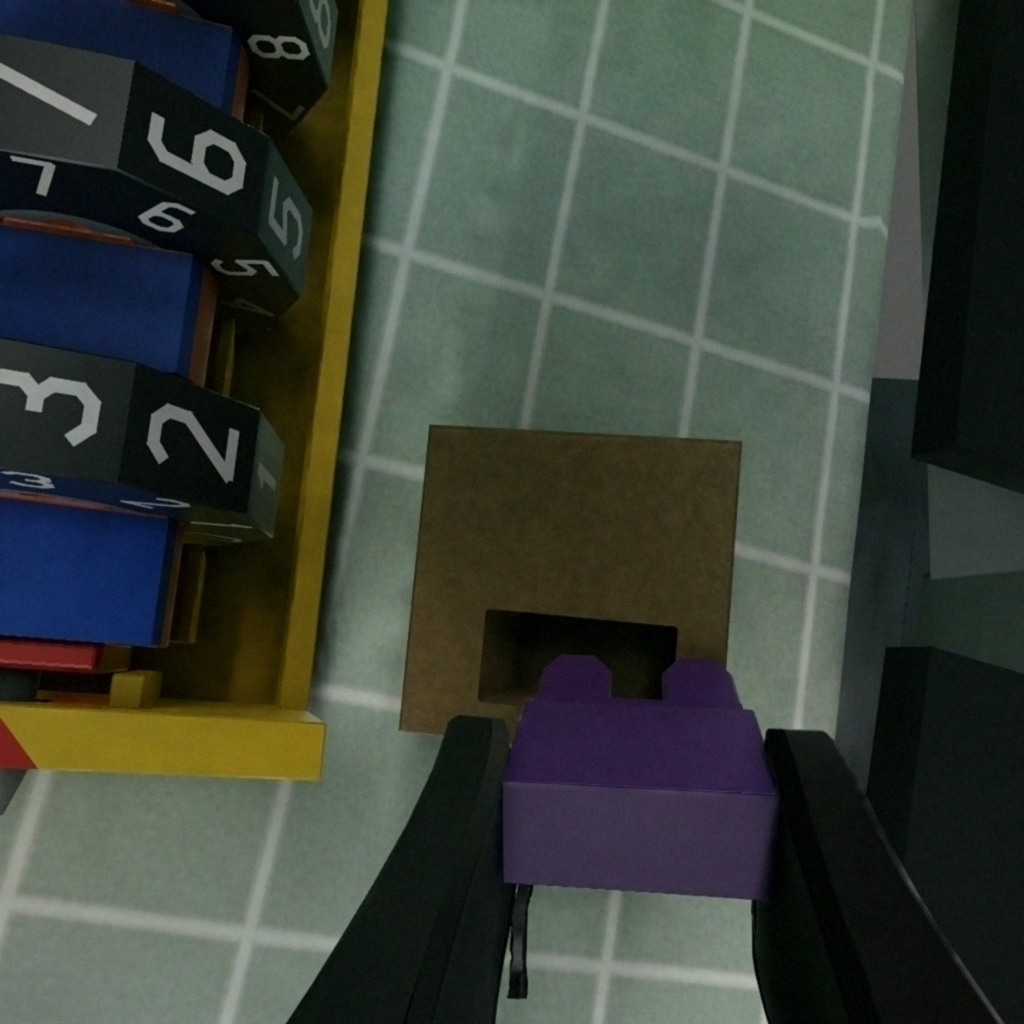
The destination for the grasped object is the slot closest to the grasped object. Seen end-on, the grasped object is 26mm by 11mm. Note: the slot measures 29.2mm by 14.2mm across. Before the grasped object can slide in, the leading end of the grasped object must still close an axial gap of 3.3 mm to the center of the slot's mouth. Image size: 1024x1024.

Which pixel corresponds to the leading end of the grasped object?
[636, 668]
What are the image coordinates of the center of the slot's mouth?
[575, 664]
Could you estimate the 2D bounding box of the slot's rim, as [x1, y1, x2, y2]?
[477, 608, 678, 724]
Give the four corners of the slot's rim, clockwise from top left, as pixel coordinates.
[486, 608], [678, 626], [670, 724], [477, 701]
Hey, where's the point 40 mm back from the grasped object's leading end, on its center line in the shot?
[637, 804]
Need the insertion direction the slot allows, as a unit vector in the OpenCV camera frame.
[0.20, 0.11, 0.97]
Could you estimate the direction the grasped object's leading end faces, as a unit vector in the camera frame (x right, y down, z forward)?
[0.13, -0.18, 0.98]
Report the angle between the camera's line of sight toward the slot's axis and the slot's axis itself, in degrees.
8°
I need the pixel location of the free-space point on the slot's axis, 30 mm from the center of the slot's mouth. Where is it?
[541, 679]
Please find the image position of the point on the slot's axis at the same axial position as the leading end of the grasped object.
[572, 666]
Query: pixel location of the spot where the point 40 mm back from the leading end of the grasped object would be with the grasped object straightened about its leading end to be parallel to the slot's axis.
[608, 692]
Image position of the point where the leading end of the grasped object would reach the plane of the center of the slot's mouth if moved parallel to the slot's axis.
[638, 667]
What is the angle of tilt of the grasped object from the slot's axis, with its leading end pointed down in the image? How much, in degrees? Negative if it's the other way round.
-16
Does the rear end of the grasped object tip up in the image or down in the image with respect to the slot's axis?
down
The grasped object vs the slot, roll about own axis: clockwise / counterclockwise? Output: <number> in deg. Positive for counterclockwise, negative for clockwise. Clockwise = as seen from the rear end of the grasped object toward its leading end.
3
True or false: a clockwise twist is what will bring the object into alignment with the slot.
True
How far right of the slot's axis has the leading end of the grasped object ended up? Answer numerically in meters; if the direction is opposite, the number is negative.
0.0093
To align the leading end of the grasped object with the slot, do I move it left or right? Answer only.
left
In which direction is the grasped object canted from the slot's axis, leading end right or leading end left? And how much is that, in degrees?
left, 4°
